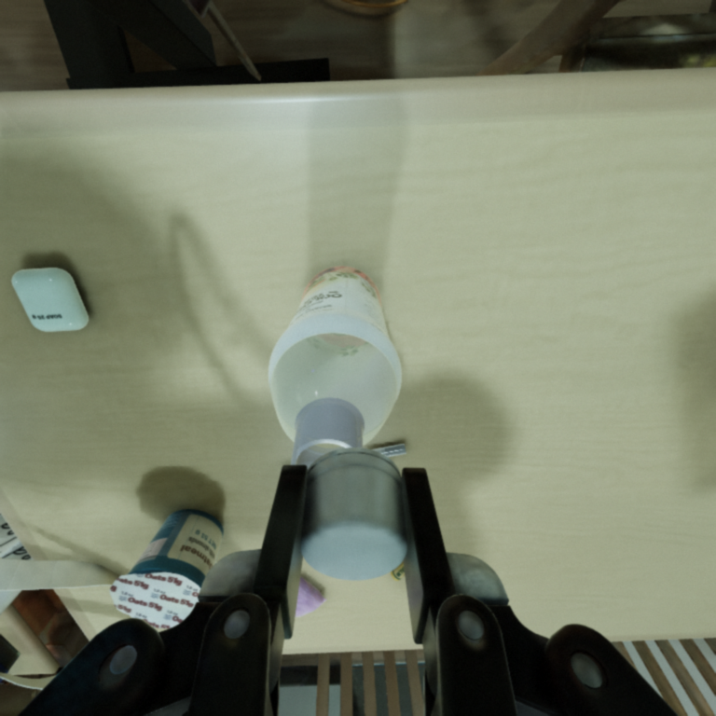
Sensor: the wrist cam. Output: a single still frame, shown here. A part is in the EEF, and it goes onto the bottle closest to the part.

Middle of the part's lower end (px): (352, 480)
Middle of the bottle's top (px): (327, 468)
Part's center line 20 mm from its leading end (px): (352, 540)
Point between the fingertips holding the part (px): (353, 487)
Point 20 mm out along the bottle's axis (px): (323, 520)
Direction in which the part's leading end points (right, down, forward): [0.00, -0.52, 0.85]
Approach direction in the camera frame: [-0.02, -0.43, 0.90]
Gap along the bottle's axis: 3.6 mm
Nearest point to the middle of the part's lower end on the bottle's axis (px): (326, 476)
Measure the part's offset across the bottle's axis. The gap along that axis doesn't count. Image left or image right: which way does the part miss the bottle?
Image right
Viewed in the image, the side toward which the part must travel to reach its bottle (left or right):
Left
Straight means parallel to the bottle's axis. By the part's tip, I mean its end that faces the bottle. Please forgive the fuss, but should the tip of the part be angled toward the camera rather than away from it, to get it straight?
No
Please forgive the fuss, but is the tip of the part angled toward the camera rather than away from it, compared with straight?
Yes
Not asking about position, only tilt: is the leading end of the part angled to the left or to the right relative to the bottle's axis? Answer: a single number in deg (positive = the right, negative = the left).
1
